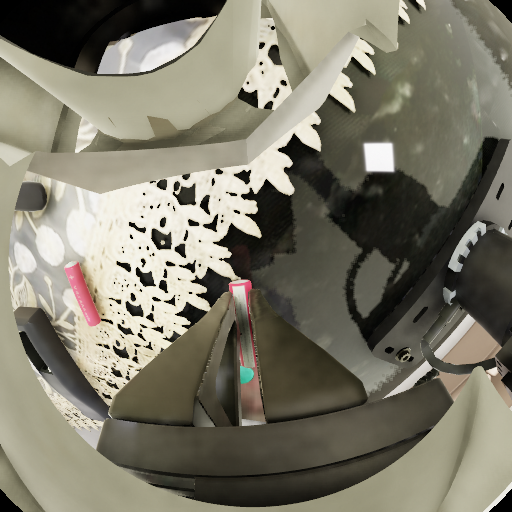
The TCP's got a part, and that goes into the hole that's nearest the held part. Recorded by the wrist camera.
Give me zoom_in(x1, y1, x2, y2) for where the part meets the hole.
zoom_in(180, 270, 310, 400)
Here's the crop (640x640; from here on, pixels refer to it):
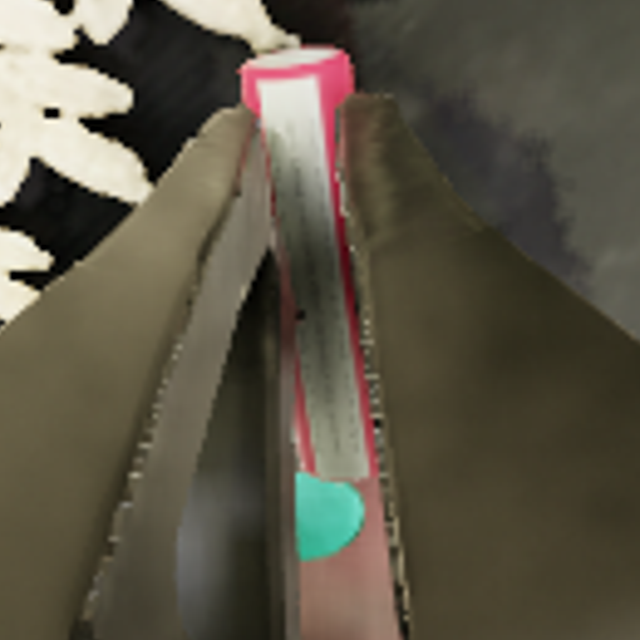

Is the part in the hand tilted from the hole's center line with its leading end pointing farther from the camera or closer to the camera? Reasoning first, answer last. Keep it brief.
If it were straight, the part would be seen about 40° from end-on
It's seen about 59° from end-on
Its tail end leans 59 - 40 = 19° farther from the camera, so its leading end points closer to the camera
Answer: Closer

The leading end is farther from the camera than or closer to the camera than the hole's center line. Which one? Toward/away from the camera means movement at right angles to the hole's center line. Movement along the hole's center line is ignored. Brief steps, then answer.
Leading end at [351, 469], hole at [307, 515]
Gap along the axis ≈ 1.8 mm
Pushed straight in, it lands at [353, 480]
Its miss has a component of 27.8 px farther from the camera
Scale that way ≈ 7.34 px/mm
Offset = 27.8 / 7.34 = 3.8 mm
Answer: Farther
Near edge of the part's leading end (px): [356, 493]
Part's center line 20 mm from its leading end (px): [326, 297]
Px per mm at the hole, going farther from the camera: 7.5
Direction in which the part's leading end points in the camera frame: [0.12, 0.99, 0.08]
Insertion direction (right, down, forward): [0.08, 0.91, 0.41]
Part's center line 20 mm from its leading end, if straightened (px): [332, 335]
